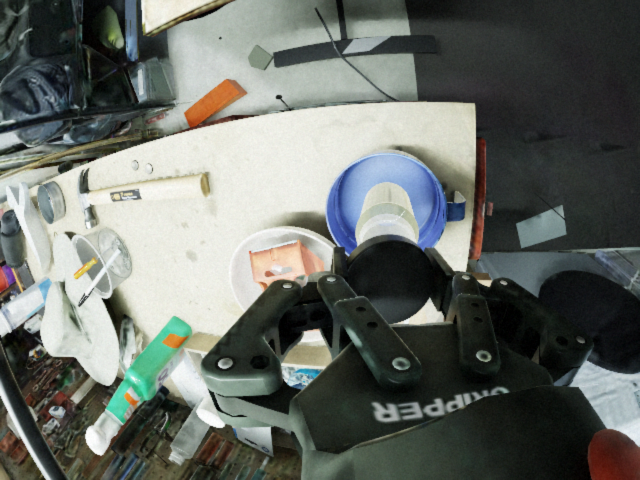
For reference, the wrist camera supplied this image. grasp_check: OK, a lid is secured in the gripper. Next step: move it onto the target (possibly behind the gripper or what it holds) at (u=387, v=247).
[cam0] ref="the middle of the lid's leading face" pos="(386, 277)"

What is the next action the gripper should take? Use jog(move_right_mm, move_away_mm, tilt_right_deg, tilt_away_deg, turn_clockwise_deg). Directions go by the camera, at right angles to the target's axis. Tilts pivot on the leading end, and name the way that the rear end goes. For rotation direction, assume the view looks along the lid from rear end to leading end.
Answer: jog(0.0, -0.4, -11, 6, 0)
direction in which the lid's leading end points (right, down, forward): [0.04, -0.31, 0.95]
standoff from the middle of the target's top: 37.3 mm
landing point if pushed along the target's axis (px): (387, 248)
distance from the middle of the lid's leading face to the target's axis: 0.4 mm
